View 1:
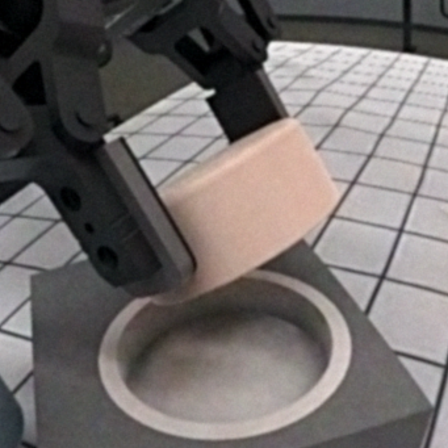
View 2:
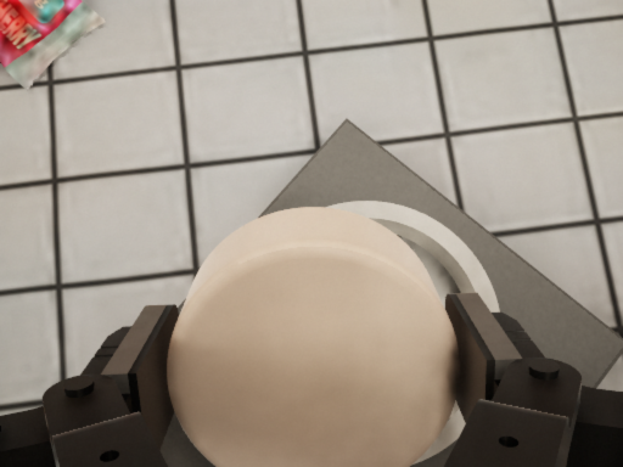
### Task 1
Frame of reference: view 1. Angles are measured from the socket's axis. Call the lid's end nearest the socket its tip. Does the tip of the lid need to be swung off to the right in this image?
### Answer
No.

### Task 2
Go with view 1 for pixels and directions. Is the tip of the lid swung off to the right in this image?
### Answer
Yes.

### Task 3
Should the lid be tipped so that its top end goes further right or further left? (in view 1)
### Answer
right

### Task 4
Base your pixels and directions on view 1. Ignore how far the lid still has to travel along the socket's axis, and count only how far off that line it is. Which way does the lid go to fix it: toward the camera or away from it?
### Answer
Toward the camera, 13.7 mm.

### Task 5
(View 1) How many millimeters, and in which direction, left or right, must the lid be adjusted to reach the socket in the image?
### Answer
8.8 mm, left

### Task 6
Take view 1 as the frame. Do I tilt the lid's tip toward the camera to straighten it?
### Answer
No.

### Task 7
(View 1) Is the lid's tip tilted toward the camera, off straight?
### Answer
Yes.

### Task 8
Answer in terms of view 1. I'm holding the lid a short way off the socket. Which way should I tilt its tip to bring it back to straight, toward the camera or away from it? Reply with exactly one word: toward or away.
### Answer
away
